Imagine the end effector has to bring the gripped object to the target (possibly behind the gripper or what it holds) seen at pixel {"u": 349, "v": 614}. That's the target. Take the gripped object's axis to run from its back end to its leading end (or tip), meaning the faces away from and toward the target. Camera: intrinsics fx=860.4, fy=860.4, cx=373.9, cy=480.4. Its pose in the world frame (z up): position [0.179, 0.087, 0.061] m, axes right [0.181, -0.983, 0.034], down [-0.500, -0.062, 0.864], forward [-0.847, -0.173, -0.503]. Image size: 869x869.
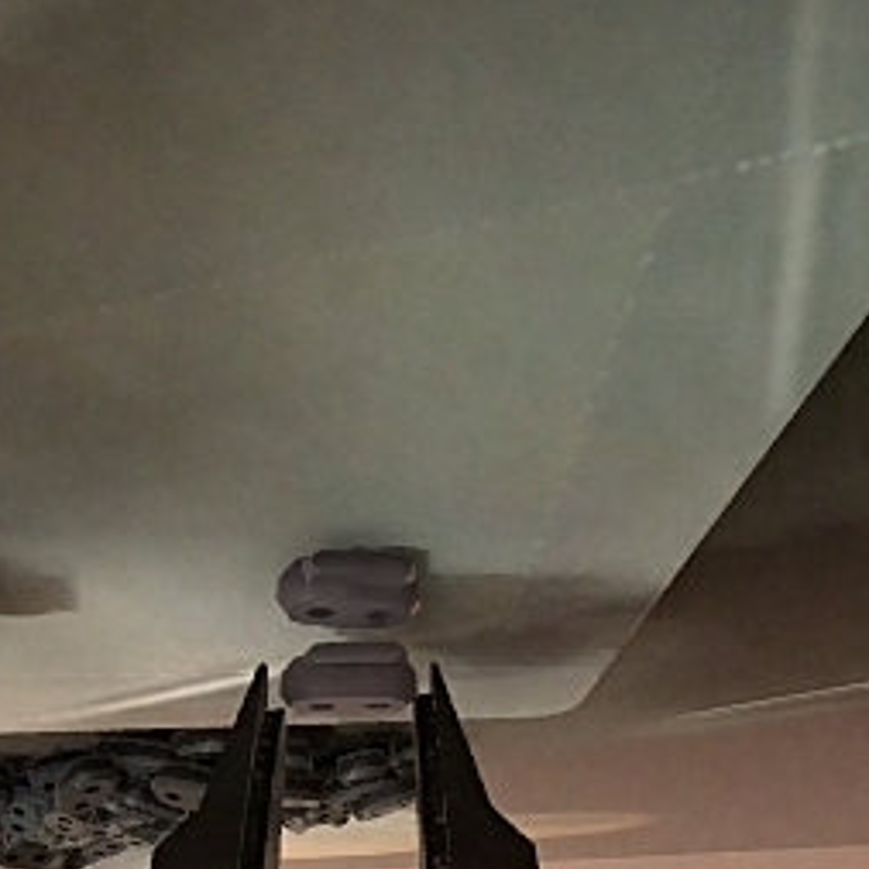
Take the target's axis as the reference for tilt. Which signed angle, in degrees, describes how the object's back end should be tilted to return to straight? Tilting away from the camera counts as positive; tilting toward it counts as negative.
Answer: -2°
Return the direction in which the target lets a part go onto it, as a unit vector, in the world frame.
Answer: [0.00, 0.00, -1.00]
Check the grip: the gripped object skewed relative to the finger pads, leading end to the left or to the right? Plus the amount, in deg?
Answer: 0°
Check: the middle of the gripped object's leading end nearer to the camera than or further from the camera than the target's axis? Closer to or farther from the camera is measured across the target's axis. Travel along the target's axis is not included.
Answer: further
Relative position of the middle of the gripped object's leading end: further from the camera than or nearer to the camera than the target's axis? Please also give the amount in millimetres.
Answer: further, 14 mm
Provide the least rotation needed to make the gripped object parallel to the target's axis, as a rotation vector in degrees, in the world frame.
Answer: [1, 2, 0]
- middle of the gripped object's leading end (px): (348, 662)
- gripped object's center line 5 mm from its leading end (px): (348, 693)
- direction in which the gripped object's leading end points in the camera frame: [-0.01, -0.88, 0.47]
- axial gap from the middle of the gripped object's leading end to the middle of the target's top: 3 mm
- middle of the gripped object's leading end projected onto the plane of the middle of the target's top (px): (348, 646)
